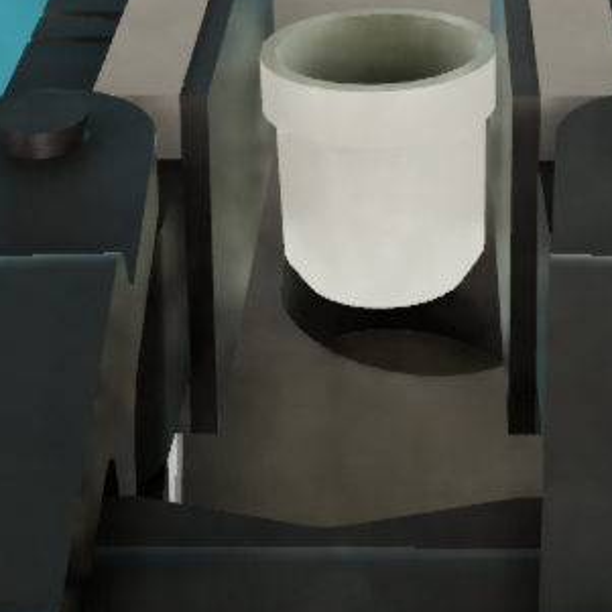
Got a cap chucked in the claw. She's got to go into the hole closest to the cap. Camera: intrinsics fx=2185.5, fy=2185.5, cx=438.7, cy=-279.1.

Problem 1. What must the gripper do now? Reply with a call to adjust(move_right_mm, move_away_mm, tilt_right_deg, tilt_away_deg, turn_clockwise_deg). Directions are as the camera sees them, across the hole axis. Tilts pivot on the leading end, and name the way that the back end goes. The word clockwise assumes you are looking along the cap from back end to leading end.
adjust(2.5, 3.9, 7, -6, 0)
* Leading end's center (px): (385, 269)
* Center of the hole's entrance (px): (417, 292)
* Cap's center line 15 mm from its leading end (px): (380, 71)
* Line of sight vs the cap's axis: 64.4 degrees
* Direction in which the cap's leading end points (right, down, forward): [0.02, 0.98, 0.20]
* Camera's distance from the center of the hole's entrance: 16.7 cm
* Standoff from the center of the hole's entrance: 4 mm
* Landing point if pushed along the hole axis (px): (380, 318)
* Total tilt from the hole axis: 8.9 degrees
